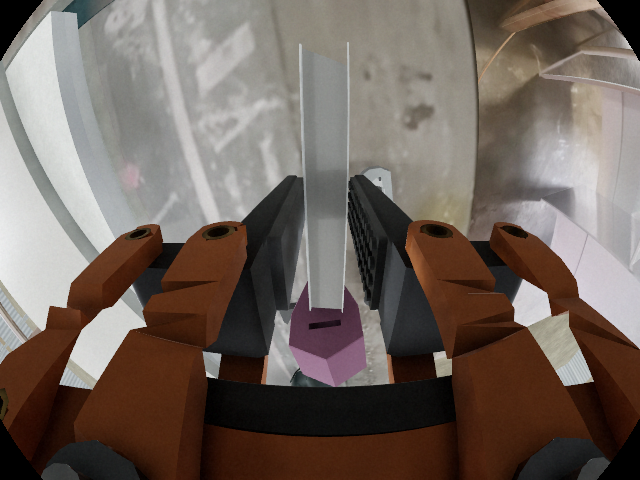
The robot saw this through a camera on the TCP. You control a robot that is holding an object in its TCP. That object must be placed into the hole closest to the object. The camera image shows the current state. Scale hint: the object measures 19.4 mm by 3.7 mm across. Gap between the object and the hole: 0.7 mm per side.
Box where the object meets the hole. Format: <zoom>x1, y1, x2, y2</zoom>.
<zoom>210, 210, 400, 400</zoom>
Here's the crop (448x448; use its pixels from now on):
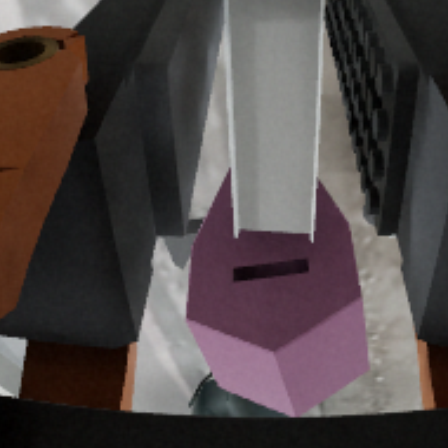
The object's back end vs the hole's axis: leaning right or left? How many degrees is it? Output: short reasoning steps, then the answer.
Leading end at (274, 234)
50 mm back along its center line: (274, 56)
If it were straight, that would be at (231, 65)
The difference has a component of 43.7 px right
At about 4.99 px/mm, that's 43.7 / 4.99 = 8.8 mm
Its back end leans asin(8.8 / 50) = 10° that way, so its leading end points left
Answer: right, 10 deg
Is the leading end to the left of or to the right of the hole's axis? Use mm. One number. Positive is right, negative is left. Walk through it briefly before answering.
Leading end at (274, 234), hole at (270, 270)
Gap along the axis ≈ 16.1 mm
Pushed straight in, it lands at (284, 273)
Its miss has a component of 12.8 px right
Scale that way ≈ 3.72 px/mm
Offset = 12.8 / 3.72 = 3.4 mm
Answer: 3.4
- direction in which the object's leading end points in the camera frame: [0.02, 0.87, 0.49]
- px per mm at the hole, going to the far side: 2.8
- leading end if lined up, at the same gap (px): (259, 231)
